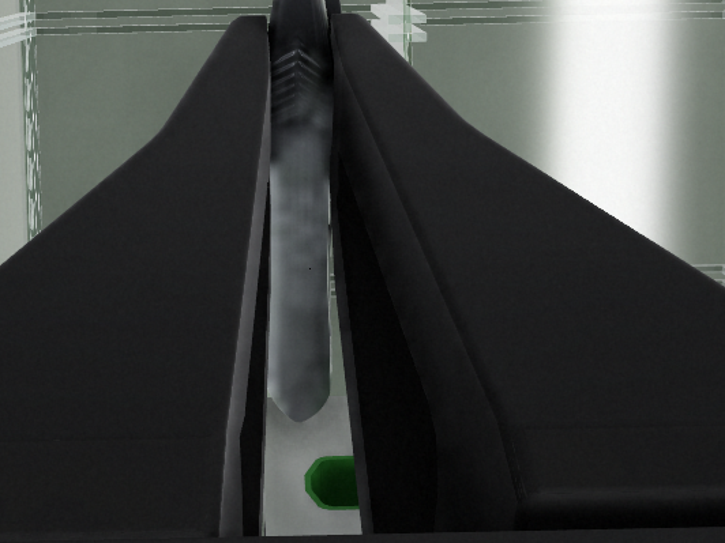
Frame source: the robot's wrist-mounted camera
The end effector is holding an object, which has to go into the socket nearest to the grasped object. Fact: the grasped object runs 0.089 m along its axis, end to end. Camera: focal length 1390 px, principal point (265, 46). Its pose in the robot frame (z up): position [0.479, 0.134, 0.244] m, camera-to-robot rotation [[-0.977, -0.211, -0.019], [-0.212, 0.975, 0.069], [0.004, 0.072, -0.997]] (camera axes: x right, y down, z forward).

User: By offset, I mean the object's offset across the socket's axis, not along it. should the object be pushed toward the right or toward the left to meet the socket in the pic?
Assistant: toward the right
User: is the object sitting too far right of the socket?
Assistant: no
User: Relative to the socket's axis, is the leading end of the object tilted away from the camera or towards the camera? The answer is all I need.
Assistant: Away
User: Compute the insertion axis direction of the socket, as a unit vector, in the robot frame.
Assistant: [-0.19, 0.82, -0.53]
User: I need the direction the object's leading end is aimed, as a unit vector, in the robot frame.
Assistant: [-0.18, 0.78, -0.60]
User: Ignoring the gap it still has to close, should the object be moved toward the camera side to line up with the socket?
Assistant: Yes
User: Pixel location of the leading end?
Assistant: (298, 416)
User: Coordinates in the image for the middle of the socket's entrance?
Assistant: (353, 482)
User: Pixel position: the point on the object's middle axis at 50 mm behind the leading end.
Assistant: (300, 124)
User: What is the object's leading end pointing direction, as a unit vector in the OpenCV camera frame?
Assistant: [0.01, 0.76, 0.65]
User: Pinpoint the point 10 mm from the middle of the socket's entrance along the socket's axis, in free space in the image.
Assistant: (356, 429)
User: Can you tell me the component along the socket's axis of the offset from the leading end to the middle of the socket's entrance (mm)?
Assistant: 5.5 mm
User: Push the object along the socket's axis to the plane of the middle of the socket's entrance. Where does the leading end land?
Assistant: (298, 445)
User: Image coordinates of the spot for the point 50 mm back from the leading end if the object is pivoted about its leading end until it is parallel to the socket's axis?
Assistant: (300, 97)
